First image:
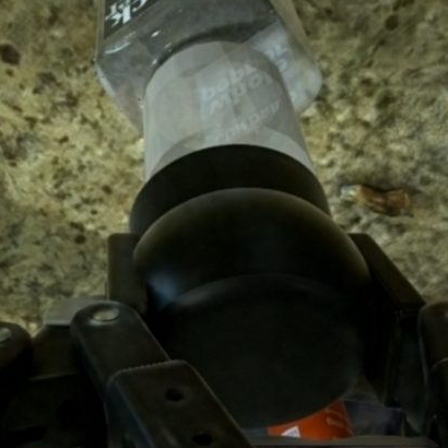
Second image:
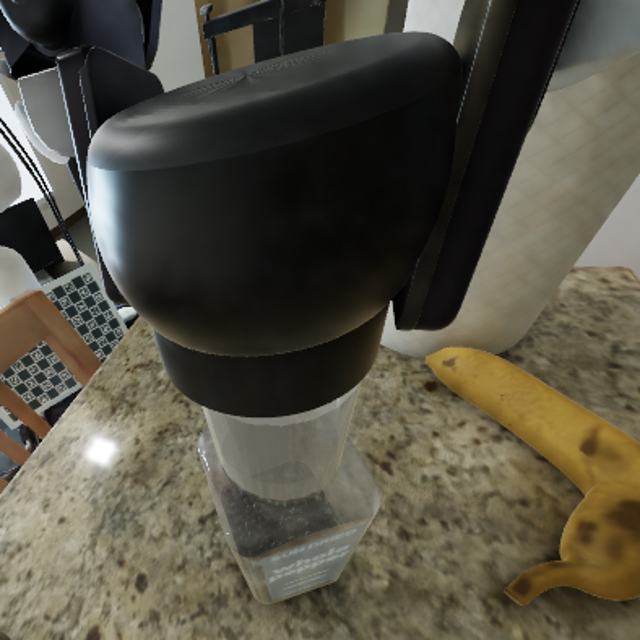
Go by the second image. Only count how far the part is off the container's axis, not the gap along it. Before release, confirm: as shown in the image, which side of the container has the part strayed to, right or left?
Left
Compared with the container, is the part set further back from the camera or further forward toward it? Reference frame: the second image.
Further forward
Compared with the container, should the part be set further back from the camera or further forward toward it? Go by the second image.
Further back
